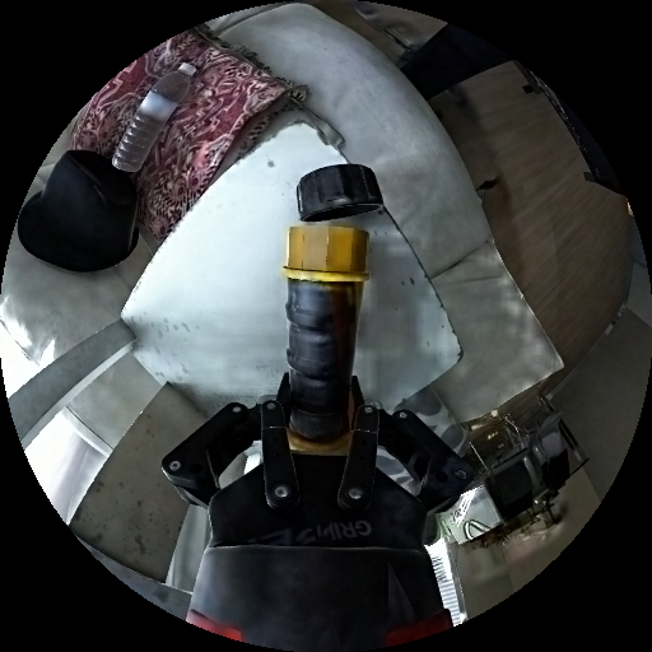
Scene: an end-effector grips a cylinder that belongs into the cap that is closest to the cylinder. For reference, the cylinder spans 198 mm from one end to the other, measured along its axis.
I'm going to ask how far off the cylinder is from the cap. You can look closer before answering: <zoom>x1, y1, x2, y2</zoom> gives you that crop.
<zoom>130, 170, 510, 550</zoom>
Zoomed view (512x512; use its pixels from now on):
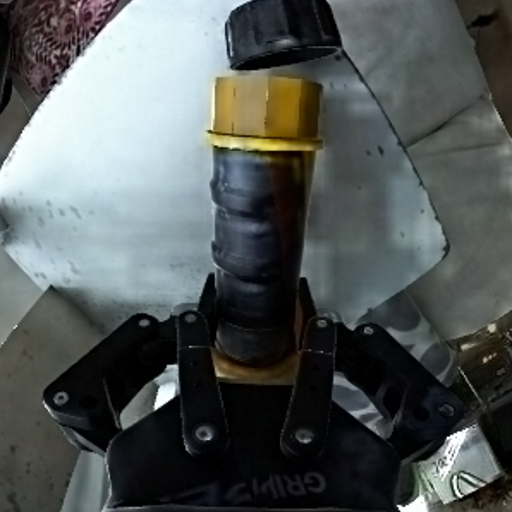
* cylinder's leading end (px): (268, 81)
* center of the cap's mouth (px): (286, 59)
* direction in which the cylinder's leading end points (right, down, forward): [0.06, -0.94, -0.33]
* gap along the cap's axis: 10.1 mm
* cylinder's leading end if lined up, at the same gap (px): (290, 79)

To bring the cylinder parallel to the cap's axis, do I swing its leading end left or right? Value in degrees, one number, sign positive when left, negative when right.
+14.4

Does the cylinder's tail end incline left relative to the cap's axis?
yes

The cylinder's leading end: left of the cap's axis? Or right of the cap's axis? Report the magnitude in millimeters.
9.7 mm left

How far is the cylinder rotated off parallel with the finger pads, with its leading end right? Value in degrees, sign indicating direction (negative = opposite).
+0.3

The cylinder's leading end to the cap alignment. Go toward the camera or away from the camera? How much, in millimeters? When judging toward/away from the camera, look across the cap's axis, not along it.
Unclear from this view: somewhere between 2.0 mm away and 26.0 mm away. I'd look again from closer, or from another side.

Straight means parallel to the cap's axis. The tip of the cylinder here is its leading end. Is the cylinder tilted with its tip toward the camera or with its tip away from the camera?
It's tilted 1.6° with its tip away from the camera.

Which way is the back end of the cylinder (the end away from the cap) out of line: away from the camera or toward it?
Toward it
